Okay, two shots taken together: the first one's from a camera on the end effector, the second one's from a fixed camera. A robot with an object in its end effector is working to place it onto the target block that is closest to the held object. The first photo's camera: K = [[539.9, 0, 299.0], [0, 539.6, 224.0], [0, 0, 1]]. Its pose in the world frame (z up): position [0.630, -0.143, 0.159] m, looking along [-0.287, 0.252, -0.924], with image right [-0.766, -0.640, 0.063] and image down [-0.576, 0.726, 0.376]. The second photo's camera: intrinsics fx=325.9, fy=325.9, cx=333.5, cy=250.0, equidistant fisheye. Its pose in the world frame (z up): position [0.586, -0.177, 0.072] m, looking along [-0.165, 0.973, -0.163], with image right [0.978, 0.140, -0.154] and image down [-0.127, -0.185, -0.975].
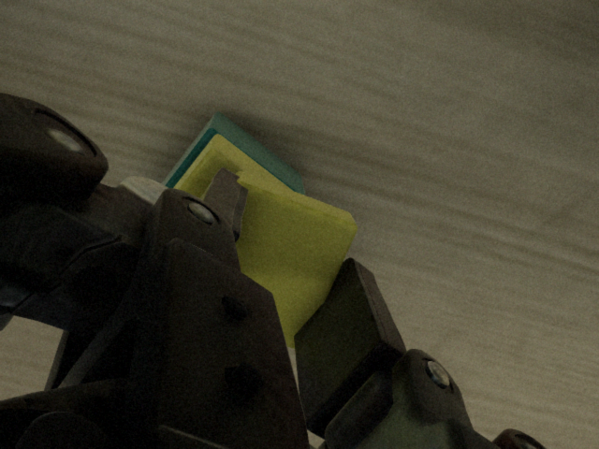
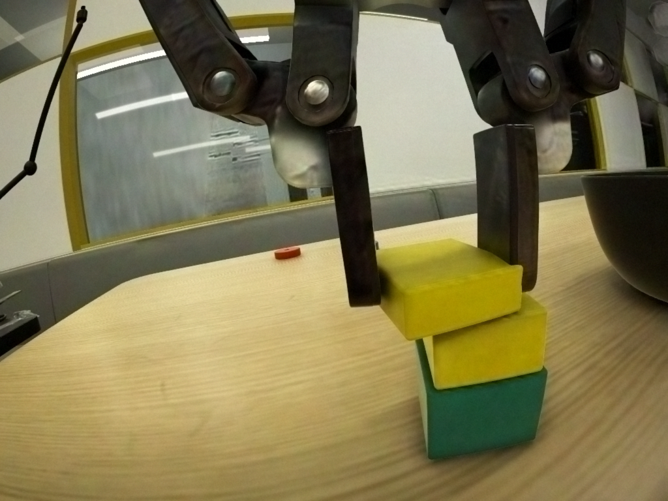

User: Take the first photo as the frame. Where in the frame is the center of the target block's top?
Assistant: (218, 237)
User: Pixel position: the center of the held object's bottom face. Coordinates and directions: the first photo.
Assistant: (269, 253)
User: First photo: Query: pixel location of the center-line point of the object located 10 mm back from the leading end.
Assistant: (270, 269)
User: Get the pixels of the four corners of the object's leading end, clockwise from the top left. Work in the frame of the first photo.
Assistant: (237, 168), (352, 212), (299, 329), (189, 293)
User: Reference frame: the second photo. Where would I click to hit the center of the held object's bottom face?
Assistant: (435, 300)
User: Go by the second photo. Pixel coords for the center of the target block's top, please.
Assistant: (475, 295)
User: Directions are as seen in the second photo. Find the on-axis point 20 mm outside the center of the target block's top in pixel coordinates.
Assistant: (469, 219)
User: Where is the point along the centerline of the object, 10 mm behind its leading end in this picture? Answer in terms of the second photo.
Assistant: (434, 261)
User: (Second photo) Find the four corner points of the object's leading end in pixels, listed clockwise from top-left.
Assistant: (364, 290), (453, 272), (522, 311), (407, 344)
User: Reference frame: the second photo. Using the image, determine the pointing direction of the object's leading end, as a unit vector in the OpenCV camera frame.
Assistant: [0.12, 0.97, 0.23]
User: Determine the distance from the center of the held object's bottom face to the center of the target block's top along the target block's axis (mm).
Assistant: 1.9
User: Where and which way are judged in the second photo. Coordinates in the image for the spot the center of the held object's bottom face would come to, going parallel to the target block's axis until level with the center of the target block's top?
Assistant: (436, 307)
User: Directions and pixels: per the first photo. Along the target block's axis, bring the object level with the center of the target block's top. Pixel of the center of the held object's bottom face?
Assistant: (269, 249)
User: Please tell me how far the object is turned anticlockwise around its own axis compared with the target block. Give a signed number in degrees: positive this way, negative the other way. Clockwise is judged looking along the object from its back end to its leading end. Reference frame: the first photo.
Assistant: +17
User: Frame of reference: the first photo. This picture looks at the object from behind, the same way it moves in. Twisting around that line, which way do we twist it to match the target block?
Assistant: Clockwise.
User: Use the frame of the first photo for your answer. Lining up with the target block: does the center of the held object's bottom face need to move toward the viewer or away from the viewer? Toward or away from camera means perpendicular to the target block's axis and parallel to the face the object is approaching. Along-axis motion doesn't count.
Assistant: Toward
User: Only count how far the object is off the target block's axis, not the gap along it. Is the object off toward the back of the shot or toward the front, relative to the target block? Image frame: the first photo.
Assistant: Toward the back
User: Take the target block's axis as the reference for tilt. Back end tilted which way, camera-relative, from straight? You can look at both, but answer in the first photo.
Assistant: Toward the camera.
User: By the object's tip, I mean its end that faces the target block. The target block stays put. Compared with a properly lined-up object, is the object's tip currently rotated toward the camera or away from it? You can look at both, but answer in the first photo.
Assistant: The tip is rotated 4° away from the camera.
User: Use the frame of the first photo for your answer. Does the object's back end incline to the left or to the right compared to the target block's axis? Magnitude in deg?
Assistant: 0 deg
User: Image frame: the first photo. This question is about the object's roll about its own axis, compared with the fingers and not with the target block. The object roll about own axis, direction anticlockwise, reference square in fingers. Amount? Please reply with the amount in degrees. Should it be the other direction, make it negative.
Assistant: +15
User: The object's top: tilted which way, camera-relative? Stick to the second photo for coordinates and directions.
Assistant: Toward the camera.
